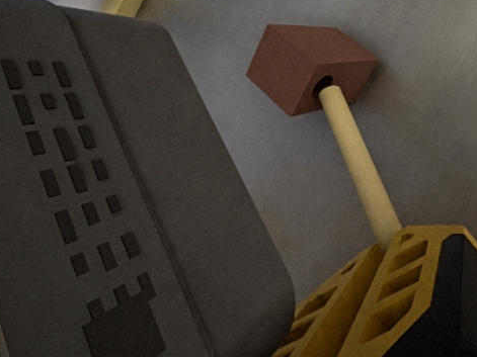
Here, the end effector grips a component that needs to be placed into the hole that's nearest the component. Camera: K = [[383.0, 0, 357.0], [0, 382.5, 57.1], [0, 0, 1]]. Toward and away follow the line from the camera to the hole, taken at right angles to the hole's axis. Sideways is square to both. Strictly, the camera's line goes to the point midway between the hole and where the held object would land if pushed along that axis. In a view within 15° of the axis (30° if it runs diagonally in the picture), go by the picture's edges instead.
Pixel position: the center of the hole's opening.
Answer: [322, 87]
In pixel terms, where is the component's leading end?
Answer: [328, 91]
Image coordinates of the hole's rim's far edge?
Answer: [327, 91]
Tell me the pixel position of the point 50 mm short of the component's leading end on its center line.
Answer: [380, 213]
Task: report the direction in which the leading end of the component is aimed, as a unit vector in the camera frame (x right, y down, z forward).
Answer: [-0.38, -0.77, 0.52]
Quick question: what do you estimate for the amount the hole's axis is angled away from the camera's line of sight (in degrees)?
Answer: 63°
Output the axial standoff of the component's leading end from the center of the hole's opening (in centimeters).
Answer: 0.4 cm
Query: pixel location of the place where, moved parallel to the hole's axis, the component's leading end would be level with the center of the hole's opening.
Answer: [322, 86]
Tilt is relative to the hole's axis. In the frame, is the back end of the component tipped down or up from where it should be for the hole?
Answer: down
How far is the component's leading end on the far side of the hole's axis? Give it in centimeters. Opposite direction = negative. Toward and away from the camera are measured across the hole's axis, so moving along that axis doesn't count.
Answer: 0.0
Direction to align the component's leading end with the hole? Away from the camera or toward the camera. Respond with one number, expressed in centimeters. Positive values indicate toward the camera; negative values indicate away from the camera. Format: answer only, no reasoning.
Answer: 0.0
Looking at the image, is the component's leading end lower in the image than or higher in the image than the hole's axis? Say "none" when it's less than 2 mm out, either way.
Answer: none
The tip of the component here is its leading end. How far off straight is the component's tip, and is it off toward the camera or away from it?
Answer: 5°, away from the camera
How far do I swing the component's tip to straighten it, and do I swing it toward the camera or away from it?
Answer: 5°, toward the camera
